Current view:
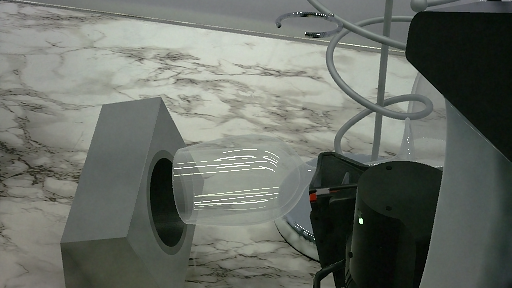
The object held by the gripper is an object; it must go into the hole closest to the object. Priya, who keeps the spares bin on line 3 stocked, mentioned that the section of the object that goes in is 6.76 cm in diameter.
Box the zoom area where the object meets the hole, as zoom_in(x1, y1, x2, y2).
zoom_in(100, 48, 340, 288)
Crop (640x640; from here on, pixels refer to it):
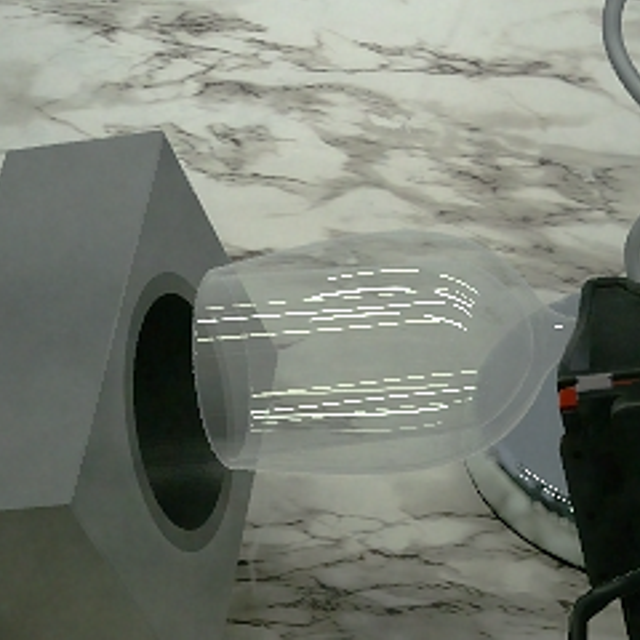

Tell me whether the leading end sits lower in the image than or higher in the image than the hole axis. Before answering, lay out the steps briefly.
Leading end at [222, 368], hole at [181, 411]
Gap along the axis ≈ 13.3 mm
Pushed straight in, it lands at [180, 373]
Its miss has a component of 38.3 px toward the top of the picture
Scale that way ≈ 3.4 px/mm
Offset = 38.3 / 3.4 = 11.3 mm
So: higher

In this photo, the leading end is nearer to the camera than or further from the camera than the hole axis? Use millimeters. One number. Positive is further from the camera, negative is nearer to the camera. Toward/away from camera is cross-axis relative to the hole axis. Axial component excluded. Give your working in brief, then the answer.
Leading end at [222, 368], hole at [181, 411]
Gap along the axis ≈ 13.3 mm
Pushed straight in, it lands at [180, 373]
Its miss has a component of 1.9 px further from the camera
Scale that way ≈ 1.3 px/mm
Offset = 1.9 / 1.3 = 1.5 mm
So: 1.5

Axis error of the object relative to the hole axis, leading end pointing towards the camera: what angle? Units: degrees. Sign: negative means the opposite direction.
5
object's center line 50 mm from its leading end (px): [387, 352]
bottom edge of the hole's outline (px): [193, 530]
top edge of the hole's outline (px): [170, 293]
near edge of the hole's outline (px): [134, 417]
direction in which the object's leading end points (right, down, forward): [-0.97, 0.10, 0.20]
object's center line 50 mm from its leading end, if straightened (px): [383, 351]
